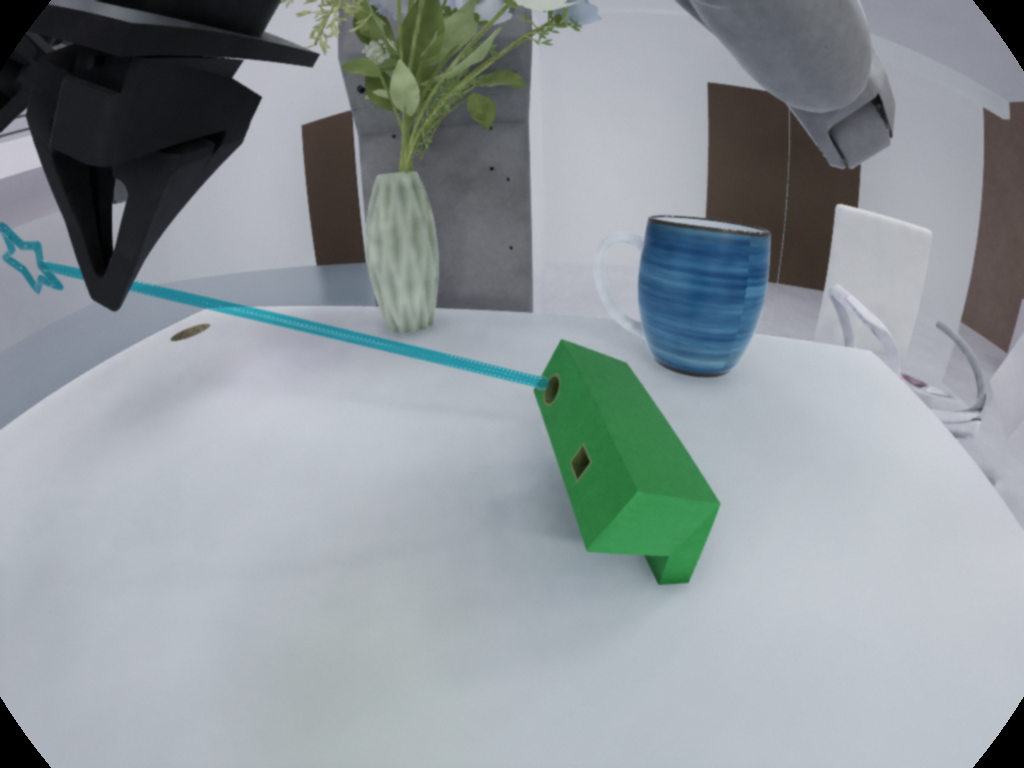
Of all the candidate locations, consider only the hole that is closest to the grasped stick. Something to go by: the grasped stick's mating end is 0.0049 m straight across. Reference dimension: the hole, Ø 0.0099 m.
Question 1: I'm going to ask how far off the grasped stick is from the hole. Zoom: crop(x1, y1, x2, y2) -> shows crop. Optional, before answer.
crop(470, 330, 570, 430)
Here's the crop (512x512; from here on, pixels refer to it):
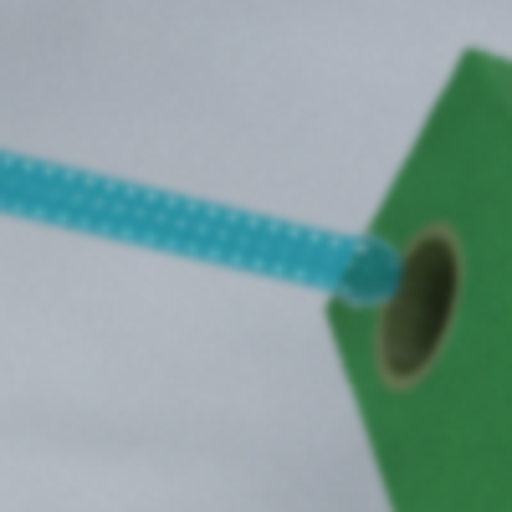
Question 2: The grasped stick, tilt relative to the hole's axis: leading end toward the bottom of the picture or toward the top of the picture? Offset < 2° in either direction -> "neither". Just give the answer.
Up
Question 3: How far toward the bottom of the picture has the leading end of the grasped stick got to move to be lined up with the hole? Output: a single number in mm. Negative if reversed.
1.4
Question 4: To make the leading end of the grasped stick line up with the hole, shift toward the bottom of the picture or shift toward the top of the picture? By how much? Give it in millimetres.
1.4 mm down
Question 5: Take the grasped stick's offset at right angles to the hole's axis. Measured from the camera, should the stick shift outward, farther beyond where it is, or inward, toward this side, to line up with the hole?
Inward
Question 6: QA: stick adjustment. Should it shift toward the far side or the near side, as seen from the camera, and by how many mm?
Near side, 2.9 mm
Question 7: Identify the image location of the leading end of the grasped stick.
(397, 278)
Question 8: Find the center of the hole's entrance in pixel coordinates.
(418, 306)
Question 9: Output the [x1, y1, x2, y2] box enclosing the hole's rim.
[382, 236, 455, 376]
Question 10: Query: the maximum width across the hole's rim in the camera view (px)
145
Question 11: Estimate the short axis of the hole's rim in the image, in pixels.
62
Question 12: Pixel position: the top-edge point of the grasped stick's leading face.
(404, 247)
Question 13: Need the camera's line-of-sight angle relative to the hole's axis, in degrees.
64.5
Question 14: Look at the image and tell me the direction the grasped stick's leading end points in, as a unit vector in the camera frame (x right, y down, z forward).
[0.92, 0.22, 0.31]
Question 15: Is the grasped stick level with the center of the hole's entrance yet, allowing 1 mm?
Yes
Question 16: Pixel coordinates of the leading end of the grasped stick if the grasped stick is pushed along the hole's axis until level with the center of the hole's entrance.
(407, 280)
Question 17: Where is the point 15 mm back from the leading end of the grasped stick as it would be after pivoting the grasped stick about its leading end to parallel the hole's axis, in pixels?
(200, 218)
